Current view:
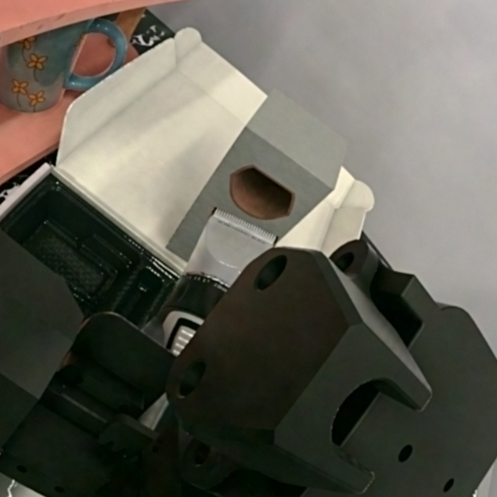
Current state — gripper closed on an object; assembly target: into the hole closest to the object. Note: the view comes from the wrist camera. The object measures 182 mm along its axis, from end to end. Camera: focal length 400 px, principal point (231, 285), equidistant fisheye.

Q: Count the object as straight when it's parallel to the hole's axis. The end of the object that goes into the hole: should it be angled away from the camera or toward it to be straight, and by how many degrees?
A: Away from the camera, 3°
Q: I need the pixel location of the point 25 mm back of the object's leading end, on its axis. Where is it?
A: (232, 251)
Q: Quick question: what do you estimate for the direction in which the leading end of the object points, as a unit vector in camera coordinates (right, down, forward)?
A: [0.36, -0.77, 0.53]
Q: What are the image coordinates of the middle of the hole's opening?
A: (260, 194)
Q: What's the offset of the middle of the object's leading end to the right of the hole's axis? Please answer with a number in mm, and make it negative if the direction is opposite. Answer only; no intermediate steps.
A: 0.3
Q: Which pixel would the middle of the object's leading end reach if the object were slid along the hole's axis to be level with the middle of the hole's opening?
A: (263, 190)
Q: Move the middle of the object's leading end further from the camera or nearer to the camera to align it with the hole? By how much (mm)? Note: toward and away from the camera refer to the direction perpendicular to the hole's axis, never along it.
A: Further, 4.6 mm
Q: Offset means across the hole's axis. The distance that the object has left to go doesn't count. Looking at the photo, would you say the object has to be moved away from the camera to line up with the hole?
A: Yes
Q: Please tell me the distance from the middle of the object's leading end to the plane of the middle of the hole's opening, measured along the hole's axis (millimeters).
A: 31.9 mm
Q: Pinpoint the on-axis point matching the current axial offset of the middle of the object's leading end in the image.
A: (244, 225)
